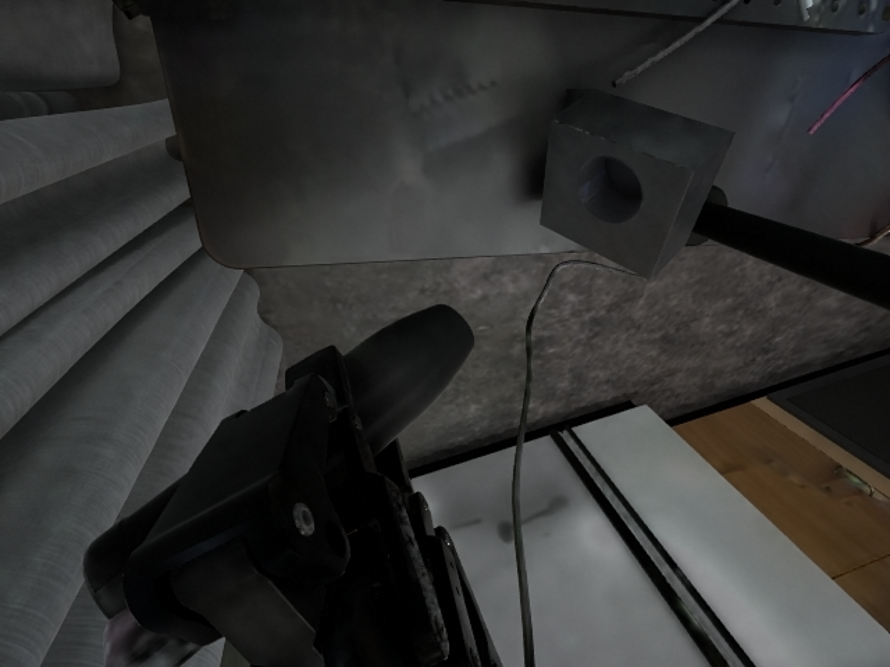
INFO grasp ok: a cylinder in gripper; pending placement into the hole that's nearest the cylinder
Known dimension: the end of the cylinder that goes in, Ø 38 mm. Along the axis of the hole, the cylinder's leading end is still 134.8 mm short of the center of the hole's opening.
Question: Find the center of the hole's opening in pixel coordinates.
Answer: x=607, y=191
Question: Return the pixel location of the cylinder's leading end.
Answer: x=456, y=325
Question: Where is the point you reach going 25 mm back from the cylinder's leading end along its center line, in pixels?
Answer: x=415, y=359
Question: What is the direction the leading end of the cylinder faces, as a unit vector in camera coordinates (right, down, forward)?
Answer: [0.71, -0.59, 0.39]
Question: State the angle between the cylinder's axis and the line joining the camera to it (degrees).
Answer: 66 degrees
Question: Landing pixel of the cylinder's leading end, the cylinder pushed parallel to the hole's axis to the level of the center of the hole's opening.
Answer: x=622, y=183
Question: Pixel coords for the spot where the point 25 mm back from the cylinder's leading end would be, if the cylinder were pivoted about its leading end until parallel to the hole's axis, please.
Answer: x=415, y=359
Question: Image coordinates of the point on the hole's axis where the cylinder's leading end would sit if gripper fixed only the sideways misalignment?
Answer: x=446, y=327
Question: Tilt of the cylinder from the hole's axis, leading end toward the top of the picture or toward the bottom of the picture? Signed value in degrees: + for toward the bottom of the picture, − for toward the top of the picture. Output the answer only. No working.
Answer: 1
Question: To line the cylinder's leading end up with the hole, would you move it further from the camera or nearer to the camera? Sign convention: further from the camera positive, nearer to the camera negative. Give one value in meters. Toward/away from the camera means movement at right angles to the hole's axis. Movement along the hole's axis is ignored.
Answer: 0.0110
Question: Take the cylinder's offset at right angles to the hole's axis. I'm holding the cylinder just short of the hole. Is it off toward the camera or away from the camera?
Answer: It's off toward the camera.
